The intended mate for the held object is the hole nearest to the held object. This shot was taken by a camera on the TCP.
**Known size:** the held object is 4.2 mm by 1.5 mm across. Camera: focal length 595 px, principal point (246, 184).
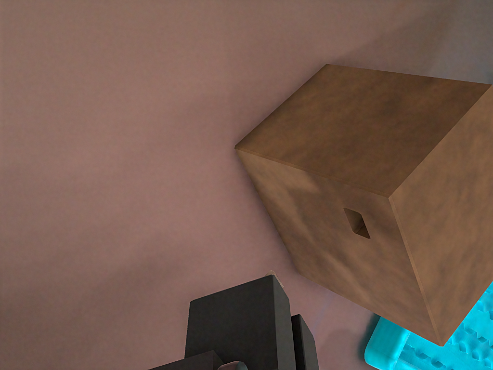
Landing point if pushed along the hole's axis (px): (342, 209)
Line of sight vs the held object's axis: 72 deg
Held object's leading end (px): (277, 278)
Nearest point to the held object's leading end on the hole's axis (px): (292, 293)
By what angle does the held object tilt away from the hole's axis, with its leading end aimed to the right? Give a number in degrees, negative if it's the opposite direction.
-1
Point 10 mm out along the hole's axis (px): (323, 259)
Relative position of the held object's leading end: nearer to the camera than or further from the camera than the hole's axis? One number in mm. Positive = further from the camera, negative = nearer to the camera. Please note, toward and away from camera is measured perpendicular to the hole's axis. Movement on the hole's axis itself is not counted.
-0.3
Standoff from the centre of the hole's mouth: 18.9 mm
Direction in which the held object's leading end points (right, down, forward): [0.66, -0.64, 0.38]
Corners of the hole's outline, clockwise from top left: (342, 206), (360, 213), (371, 239), (353, 232)
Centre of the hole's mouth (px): (356, 223)
